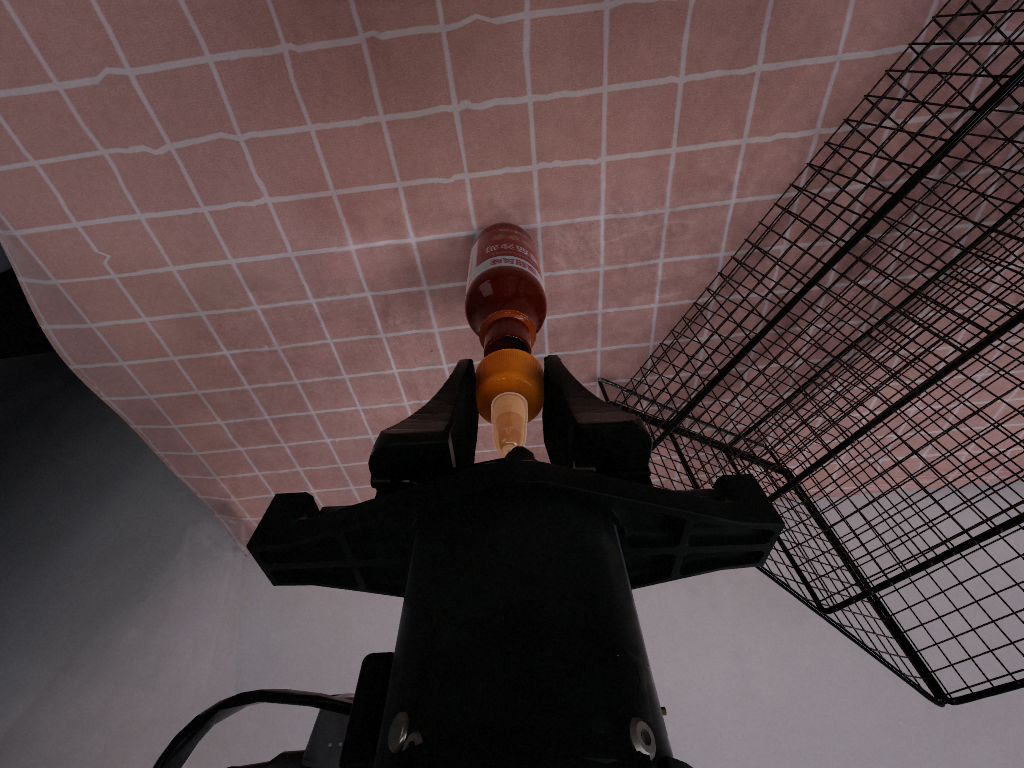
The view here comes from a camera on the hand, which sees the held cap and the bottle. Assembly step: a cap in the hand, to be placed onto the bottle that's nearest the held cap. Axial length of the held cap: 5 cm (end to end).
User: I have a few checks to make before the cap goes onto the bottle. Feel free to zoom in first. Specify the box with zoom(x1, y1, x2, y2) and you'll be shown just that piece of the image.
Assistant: zoom(420, 310, 630, 520)
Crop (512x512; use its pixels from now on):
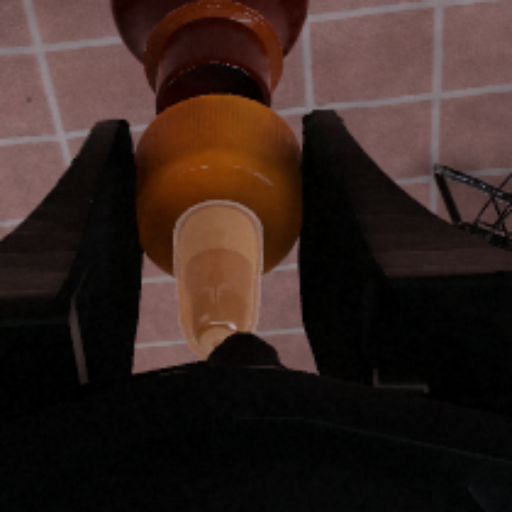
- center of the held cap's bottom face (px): [217, 165]

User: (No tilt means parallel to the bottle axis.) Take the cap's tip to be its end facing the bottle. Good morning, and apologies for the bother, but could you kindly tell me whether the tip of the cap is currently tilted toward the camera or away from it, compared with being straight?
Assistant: Away

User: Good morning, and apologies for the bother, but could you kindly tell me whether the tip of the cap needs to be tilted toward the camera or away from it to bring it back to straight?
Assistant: Toward
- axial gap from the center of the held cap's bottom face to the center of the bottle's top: 24 mm
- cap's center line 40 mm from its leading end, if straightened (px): [223, 315]

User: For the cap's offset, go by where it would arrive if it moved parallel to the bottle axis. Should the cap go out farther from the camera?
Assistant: Yes
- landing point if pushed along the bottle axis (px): [215, 96]
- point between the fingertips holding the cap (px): [217, 167]
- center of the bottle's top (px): [213, 107]
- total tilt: 3°
